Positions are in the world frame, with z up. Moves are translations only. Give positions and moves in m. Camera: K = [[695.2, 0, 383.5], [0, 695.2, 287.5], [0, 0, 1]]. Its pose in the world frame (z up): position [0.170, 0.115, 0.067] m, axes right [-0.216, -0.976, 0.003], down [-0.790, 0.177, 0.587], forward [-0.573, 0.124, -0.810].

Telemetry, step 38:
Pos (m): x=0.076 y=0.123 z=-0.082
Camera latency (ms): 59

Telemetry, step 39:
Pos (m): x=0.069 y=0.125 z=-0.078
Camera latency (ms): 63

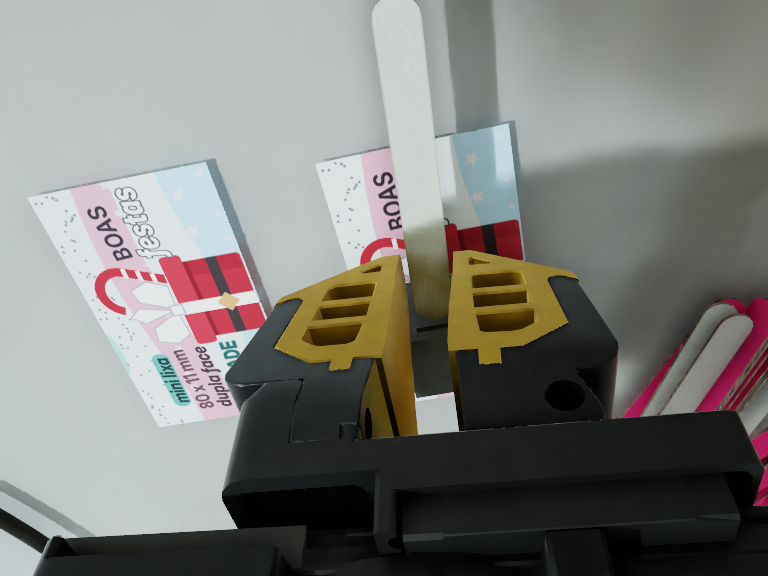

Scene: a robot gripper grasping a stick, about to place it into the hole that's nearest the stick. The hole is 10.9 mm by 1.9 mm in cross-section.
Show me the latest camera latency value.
63 ms
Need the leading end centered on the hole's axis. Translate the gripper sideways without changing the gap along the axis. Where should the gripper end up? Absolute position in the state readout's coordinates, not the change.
x=0.069 y=0.125 z=-0.076
